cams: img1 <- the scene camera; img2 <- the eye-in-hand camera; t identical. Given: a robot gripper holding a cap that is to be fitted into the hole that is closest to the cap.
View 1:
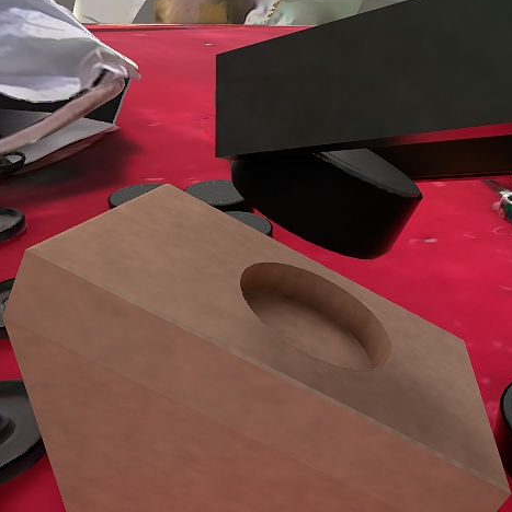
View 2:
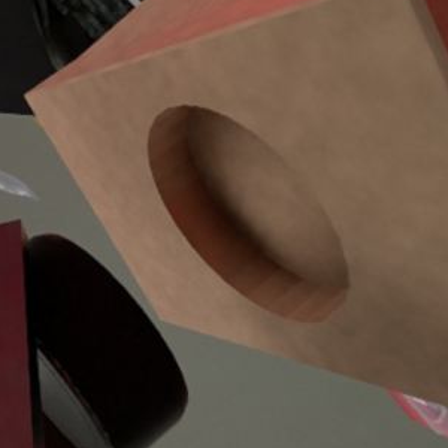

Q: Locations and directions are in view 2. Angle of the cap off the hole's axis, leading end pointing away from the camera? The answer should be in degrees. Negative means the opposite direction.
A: 0
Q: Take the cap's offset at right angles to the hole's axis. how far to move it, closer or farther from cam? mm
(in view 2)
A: closer, 13.0 mm
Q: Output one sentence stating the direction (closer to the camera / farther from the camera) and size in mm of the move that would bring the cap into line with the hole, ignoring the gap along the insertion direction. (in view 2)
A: Move it 13.0 mm closer to the camera.
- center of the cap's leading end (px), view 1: (310, 211)
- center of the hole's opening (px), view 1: (318, 310)
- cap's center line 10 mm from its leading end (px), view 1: (334, 166)
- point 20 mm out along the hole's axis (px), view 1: (363, 235)
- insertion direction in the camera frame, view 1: [-0.48, 0.82, 0.31]
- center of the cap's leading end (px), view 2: (110, 322)
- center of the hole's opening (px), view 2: (238, 218)
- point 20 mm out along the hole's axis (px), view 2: (134, 302)
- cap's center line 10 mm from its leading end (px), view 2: (59, 363)
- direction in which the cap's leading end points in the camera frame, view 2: [0.77, -0.58, 0.27]
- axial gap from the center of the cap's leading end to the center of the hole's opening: 20.6 mm
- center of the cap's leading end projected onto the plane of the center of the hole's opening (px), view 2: (207, 243)
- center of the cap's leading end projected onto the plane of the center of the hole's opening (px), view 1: (265, 295)
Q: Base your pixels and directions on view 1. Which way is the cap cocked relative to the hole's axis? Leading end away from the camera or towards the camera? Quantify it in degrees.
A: 0 degrees
